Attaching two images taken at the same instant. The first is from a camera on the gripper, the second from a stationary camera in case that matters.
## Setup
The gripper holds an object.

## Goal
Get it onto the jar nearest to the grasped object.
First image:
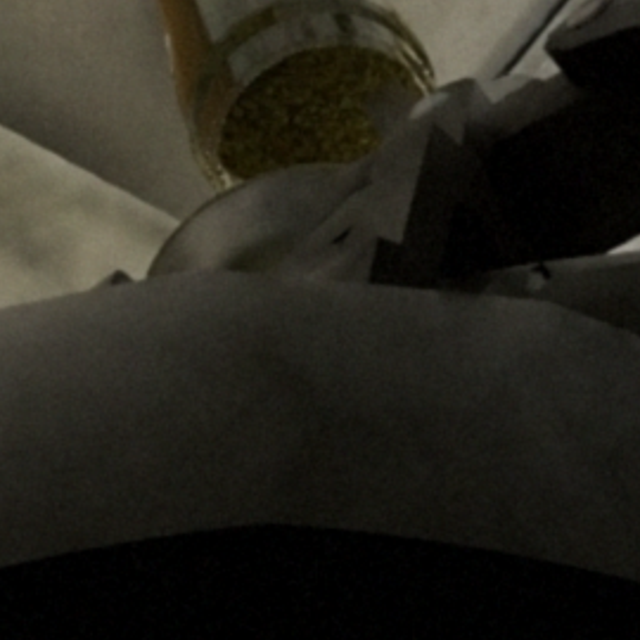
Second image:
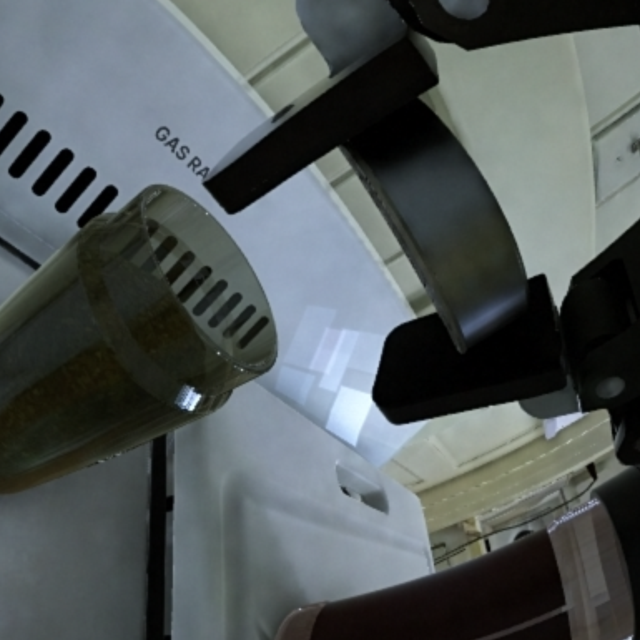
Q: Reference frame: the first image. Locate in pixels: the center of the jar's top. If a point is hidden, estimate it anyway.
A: (330,148)
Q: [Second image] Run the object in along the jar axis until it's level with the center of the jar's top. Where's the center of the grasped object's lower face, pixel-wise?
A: (255,320)
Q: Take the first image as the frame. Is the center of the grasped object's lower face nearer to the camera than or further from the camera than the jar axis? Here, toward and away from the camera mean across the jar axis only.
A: Further
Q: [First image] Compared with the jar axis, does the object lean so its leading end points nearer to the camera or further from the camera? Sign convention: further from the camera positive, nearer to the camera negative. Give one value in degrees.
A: -1
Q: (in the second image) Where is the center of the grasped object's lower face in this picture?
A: (396,235)
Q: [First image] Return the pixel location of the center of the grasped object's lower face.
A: (304,305)
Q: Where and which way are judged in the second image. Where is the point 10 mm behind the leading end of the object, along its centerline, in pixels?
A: (443,205)
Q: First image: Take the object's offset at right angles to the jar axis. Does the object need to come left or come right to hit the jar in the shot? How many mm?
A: Right, 11.8 mm
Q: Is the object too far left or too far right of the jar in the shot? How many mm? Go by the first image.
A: Left, 11.8 mm
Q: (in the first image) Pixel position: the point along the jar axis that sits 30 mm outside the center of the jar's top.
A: (377,255)
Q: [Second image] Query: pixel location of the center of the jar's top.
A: (217,272)
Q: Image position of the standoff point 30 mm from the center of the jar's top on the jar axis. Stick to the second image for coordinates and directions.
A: (356,180)
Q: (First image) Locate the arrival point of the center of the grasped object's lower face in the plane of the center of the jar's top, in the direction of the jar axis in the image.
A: (268,187)
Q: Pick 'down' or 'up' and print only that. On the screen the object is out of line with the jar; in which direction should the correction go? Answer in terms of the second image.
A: up
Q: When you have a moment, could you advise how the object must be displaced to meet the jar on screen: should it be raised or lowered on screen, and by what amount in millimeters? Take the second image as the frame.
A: Raised, 11.4 mm
